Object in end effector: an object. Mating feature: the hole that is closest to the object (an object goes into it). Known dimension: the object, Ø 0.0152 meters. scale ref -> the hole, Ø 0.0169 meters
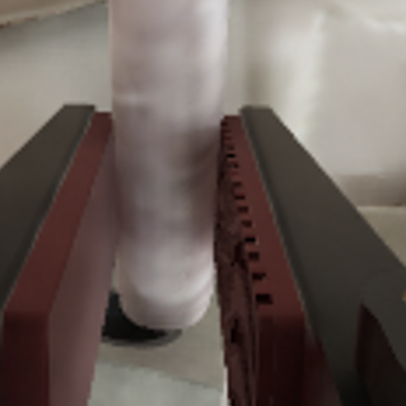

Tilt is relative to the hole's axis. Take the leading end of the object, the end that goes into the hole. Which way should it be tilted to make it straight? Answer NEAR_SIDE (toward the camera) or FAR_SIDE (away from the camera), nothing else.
NEAR_SIDE
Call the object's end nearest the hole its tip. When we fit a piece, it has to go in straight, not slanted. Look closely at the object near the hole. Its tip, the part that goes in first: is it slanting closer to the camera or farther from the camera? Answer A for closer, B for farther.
B
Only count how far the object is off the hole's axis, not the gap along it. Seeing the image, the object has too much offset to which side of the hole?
The right
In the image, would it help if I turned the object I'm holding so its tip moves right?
No
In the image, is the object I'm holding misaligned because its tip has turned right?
Yes
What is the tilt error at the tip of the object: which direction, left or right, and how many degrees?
Right, 10°
